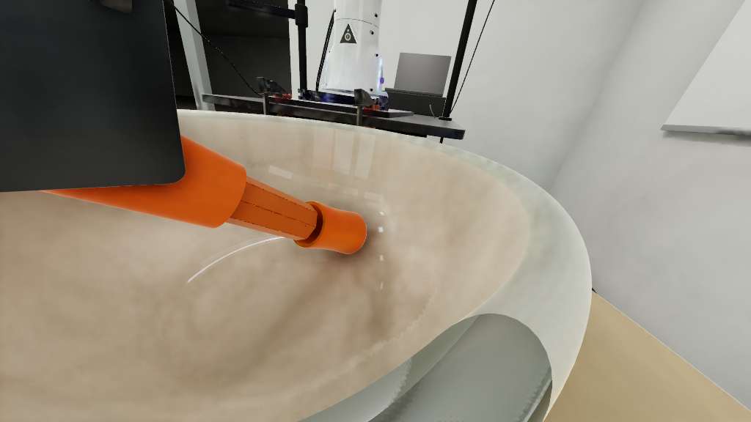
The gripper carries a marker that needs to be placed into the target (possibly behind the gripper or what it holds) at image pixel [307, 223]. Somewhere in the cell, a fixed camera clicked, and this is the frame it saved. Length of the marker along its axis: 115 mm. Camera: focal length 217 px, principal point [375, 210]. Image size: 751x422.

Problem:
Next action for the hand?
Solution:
Tilt the marker's tail end 5.9 degrees toward the bottom of the picture and 2.4 degrees toward the viewer, pivoting on its leading end. Then push it straight in.
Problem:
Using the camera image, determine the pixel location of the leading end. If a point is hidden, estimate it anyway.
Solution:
[303, 222]
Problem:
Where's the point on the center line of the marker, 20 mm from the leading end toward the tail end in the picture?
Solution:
[250, 203]
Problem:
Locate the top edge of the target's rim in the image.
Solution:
[312, 203]
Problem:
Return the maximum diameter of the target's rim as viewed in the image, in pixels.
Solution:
41
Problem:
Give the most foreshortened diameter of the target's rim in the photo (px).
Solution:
29
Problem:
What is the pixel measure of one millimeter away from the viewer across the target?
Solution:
2.0
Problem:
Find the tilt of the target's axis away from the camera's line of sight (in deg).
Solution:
46.5
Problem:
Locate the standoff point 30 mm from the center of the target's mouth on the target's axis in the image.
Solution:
[217, 204]
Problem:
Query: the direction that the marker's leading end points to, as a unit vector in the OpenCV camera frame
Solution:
[0.48, 0.31, 0.82]
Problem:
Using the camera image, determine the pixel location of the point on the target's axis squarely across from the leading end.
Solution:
[303, 223]
